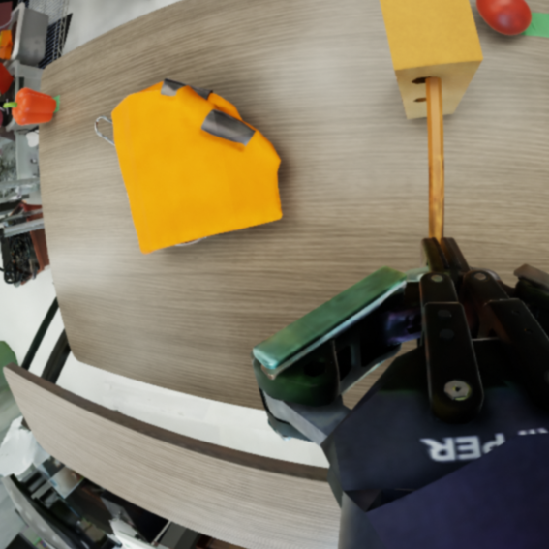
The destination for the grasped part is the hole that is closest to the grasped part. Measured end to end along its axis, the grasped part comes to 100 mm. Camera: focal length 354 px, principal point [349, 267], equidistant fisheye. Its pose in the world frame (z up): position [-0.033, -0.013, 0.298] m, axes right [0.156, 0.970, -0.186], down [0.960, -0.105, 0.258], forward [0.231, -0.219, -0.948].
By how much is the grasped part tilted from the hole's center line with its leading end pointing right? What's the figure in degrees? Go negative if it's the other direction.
7

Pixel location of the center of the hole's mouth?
[423, 80]

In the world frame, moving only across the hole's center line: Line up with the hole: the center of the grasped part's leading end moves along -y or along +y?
-y

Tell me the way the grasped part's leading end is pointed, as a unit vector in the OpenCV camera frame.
[-0.04, -0.96, -0.28]

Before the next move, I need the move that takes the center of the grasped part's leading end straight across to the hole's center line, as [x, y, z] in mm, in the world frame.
[0.0, -4.5, -4.5]

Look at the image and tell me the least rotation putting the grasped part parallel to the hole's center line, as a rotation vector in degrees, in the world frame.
[0, -1, 7]

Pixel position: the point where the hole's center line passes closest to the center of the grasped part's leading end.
[423, 81]

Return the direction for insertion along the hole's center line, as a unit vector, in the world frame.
[-1.00, 0.00, 0.00]

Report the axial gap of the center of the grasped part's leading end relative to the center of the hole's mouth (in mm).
0.5

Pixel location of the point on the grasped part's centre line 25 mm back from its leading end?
[435, 129]

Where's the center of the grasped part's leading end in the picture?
[433, 77]

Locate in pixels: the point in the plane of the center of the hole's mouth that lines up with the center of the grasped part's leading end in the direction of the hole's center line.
[432, 76]

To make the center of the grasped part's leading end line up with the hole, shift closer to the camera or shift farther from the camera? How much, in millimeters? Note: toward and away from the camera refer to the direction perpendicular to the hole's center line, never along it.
4.1 mm farther

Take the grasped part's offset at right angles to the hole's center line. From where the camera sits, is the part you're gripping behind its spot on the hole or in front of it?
In front
